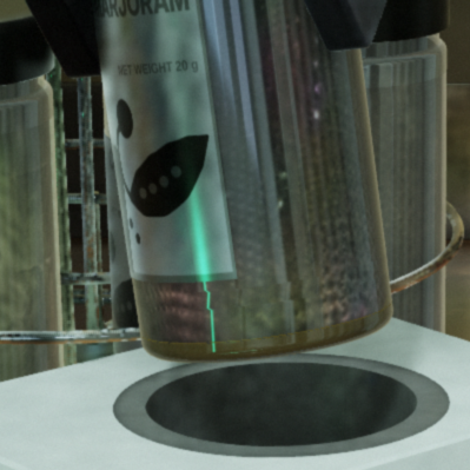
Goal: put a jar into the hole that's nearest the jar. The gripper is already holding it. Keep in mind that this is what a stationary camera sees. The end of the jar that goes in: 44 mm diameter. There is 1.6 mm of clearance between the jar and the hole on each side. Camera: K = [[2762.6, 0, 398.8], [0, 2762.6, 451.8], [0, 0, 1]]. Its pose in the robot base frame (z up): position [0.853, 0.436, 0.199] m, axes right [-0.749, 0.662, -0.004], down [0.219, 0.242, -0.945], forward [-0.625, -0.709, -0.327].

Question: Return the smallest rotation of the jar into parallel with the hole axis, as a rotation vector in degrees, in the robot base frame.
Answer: [-10, -1, 0]
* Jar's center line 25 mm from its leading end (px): (249,195)
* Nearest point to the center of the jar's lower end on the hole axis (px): (280,339)

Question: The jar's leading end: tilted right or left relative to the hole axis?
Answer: Right

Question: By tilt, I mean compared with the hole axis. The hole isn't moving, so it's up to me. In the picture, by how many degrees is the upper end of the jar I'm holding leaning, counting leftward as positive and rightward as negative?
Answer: 6°
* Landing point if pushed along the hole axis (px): (270,400)

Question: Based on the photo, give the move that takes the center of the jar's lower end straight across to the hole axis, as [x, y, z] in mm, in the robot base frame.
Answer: [-0.9, 2.0, 0.0]

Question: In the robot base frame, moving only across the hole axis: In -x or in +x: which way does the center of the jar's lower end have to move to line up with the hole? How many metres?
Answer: 0.0009 m -x

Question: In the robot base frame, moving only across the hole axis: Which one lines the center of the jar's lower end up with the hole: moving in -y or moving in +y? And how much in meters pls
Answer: 0.0020 m +y
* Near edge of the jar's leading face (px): (267,360)
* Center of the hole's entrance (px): (281,402)
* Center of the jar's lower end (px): (269,338)

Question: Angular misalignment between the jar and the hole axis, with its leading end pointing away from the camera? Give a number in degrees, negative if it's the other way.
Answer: -7

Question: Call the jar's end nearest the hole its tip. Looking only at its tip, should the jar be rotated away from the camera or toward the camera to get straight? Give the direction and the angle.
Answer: Away from the camera, 7°

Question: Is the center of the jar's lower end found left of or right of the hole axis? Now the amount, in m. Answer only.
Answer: 0.0019 m left

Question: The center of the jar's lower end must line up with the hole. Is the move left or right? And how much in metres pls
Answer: 0.0019 m right
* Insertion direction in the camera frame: [0.00, 0.95, 0.33]
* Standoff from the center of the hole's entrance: 0.0114 m
